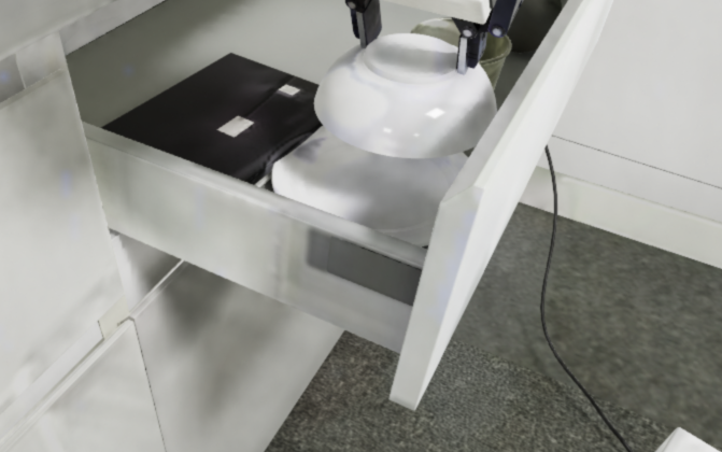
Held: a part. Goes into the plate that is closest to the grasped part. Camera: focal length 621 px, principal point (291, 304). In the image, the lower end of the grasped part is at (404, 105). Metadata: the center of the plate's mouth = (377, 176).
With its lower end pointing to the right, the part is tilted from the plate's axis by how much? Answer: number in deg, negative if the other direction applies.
1
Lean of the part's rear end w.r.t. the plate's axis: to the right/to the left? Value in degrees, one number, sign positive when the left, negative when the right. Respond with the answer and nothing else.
1
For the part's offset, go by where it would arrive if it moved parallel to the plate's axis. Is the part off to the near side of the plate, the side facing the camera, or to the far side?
far
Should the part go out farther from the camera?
No
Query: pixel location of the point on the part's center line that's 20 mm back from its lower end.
(408, 80)
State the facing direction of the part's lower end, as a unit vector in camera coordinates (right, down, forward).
[-0.01, 0.67, 0.74]
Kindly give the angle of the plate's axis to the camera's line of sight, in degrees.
55
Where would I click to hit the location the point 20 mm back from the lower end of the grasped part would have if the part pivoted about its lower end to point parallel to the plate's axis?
(408, 80)
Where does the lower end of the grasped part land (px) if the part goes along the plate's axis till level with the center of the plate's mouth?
(394, 164)
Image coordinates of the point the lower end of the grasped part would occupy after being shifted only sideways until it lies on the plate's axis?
(386, 117)
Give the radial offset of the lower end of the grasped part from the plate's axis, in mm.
22.1
